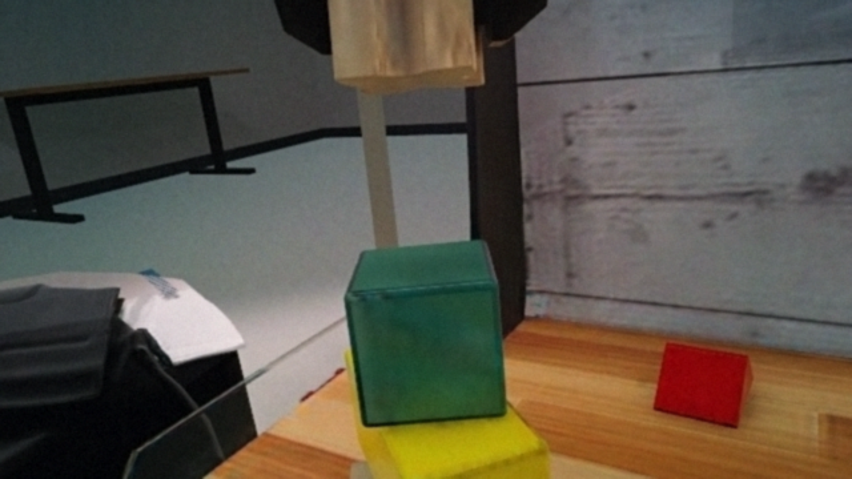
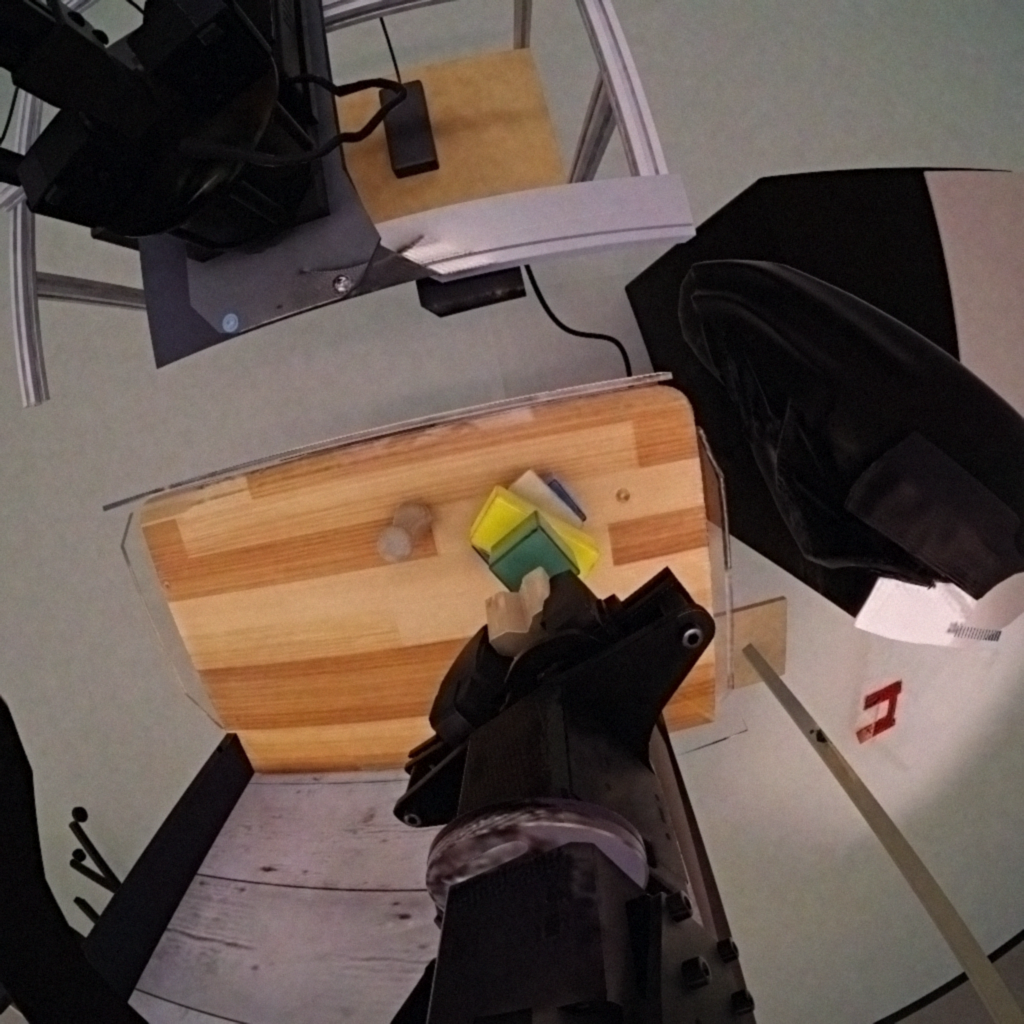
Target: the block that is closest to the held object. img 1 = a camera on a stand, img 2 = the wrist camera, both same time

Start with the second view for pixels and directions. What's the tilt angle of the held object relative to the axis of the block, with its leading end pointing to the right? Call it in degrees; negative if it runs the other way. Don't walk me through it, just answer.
-5
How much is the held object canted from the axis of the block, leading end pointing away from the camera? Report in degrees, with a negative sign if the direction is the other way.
-9
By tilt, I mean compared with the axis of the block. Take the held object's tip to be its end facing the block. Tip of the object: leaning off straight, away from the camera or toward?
Toward
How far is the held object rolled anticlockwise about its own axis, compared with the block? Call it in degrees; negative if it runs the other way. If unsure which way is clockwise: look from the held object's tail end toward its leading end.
-8
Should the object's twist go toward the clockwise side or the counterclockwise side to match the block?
counterclockwise
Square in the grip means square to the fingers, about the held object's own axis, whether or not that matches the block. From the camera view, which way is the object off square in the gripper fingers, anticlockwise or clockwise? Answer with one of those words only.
clockwise
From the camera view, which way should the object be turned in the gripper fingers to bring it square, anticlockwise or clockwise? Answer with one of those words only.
anticlockwise
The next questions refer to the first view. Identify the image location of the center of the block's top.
(421, 263)
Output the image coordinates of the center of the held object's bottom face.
(415, 83)
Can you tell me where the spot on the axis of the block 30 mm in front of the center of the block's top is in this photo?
(405, 119)
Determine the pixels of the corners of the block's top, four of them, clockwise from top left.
(359, 248), (486, 237), (498, 280), (341, 294)
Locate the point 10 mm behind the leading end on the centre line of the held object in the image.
(411, 29)
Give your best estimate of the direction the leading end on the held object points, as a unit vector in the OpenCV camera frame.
[0.07, 0.99, 0.11]
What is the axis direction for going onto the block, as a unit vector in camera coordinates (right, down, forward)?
[0.10, 0.95, 0.28]
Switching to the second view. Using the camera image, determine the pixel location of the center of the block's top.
(534, 571)
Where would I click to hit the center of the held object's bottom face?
(529, 606)
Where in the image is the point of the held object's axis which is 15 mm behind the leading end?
(535, 629)
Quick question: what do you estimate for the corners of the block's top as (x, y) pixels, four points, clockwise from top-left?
(487, 568), (539, 525), (582, 573), (530, 614)
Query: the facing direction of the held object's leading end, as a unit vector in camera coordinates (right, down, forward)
[-0.10, -0.38, 0.92]
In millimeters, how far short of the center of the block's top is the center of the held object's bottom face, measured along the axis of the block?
36.7 mm
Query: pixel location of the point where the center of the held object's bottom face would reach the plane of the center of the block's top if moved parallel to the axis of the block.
(526, 571)
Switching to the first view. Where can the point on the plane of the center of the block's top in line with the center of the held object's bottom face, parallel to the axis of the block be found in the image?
(434, 265)
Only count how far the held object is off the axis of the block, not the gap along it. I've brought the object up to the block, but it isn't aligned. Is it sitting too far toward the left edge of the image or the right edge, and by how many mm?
The right edge, 2.6 mm
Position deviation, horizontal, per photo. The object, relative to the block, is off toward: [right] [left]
Right
